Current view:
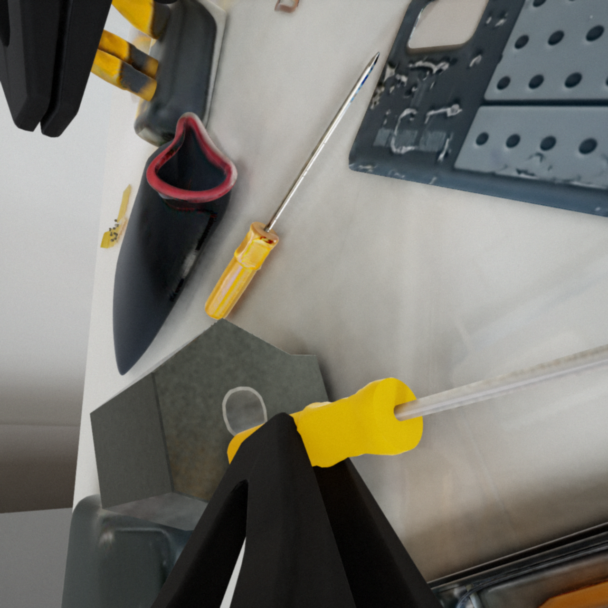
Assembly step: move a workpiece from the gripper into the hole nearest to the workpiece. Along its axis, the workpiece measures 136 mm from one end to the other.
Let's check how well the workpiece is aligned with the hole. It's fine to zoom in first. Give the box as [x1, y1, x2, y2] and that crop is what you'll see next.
[110, 318, 400, 608]
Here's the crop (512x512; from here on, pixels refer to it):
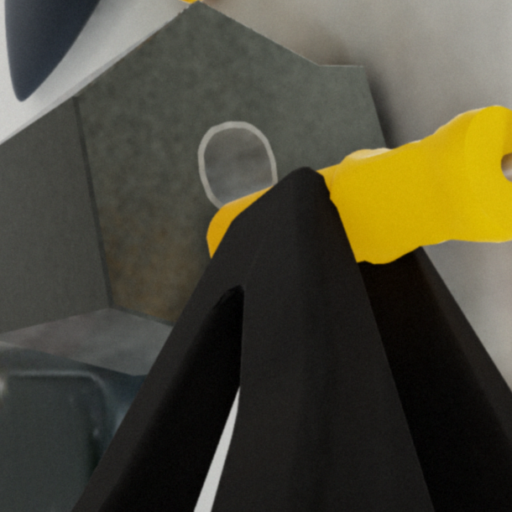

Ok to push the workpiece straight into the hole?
No. Tilt the workpiece's tail end 4° away from the camera, pivoting on its leading end. Move the workpiece 0.011 m up in the image and 0.014 m away from the camera. Then slide it straight in.

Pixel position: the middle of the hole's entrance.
[239, 167]

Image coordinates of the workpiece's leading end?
[236, 242]

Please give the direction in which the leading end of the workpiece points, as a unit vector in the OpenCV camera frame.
[-0.60, 0.38, 0.70]

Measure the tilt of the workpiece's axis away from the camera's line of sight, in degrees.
31

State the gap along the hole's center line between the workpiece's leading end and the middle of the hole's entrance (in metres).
0.013

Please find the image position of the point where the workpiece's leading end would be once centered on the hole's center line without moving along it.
[287, 147]

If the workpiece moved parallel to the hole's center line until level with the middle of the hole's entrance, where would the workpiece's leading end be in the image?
[186, 257]
